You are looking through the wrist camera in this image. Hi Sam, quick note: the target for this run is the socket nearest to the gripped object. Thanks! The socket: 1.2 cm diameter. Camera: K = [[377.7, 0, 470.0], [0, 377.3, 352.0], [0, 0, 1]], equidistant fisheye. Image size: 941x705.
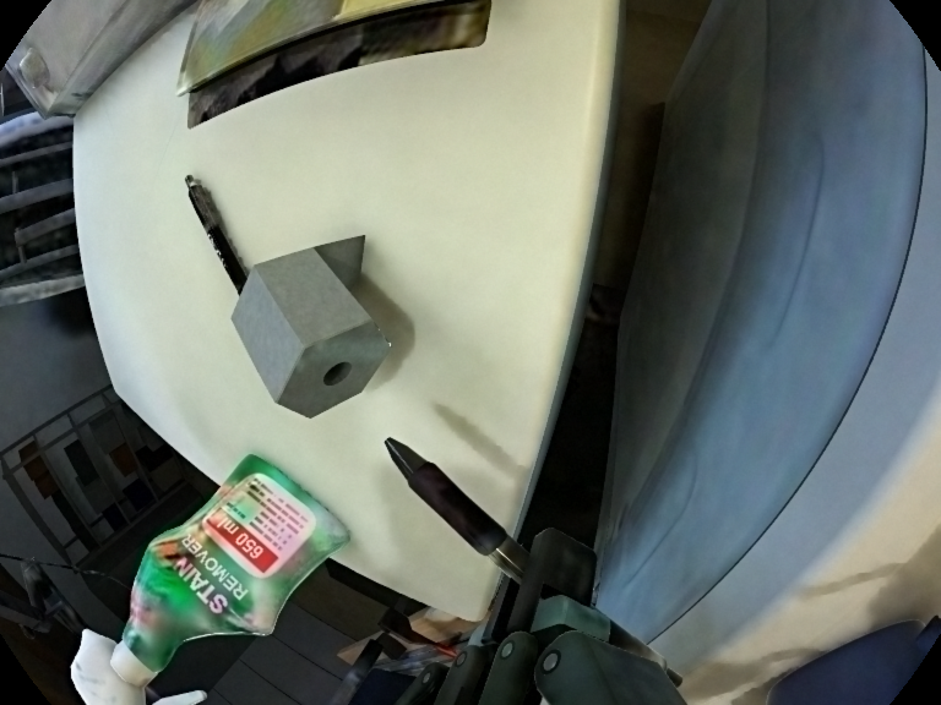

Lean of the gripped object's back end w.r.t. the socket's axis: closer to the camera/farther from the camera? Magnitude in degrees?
Farther, 4°
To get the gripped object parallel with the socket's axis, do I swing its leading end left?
No
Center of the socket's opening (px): (337, 373)
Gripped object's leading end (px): (387, 439)
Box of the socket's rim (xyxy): [323, 361, 351, 385]
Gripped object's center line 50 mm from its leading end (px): (499, 549)
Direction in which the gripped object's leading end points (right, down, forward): [-0.72, -0.66, 0.23]
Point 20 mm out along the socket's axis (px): (369, 416)
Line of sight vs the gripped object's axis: 77°
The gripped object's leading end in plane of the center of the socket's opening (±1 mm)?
No
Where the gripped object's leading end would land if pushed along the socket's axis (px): (337, 374)
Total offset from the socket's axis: 0.1 mm
